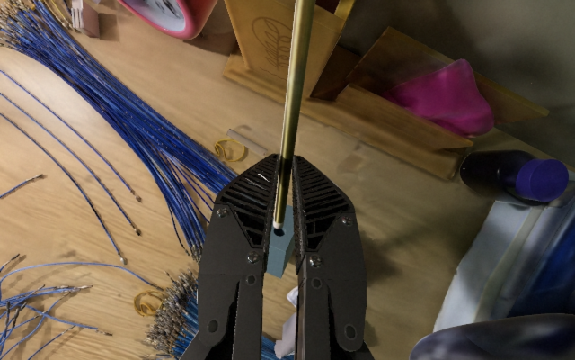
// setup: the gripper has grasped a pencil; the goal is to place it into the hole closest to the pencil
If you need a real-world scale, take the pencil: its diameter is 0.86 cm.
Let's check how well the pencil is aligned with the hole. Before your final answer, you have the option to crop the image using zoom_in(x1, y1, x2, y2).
zoom_in(230, 180, 330, 280)
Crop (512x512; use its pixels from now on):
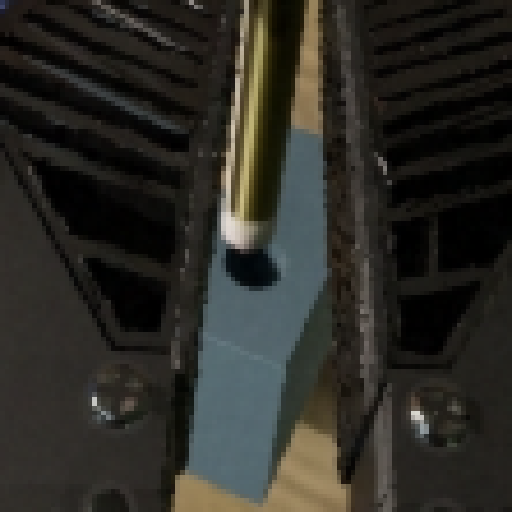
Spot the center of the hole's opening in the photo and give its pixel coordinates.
(255,262)
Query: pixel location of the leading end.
(248,233)
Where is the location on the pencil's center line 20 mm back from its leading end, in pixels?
(259,143)
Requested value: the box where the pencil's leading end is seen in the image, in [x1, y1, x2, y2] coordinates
[222, 213, 274, 254]
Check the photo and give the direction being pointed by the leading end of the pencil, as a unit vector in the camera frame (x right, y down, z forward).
[-0.11, 0.81, 0.57]
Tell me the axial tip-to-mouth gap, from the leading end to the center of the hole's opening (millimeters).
9
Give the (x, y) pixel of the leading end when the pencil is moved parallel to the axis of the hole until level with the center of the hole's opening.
(244,269)
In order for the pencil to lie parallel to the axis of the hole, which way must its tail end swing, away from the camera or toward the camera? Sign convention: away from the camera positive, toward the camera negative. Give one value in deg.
-4
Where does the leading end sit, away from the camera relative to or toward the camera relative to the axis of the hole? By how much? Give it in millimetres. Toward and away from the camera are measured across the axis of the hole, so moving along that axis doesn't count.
2 mm toward
